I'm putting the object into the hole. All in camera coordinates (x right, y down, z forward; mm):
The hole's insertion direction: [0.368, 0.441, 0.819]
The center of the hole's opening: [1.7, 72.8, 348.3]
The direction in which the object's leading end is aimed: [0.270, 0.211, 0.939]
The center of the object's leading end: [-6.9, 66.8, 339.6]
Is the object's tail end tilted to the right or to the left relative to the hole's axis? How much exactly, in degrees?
Right, 5°
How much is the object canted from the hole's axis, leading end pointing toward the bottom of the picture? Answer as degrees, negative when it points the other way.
-15
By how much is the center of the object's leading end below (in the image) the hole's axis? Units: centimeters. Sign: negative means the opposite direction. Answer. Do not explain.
-0.1
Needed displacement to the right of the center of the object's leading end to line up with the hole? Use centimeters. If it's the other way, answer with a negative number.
0.4
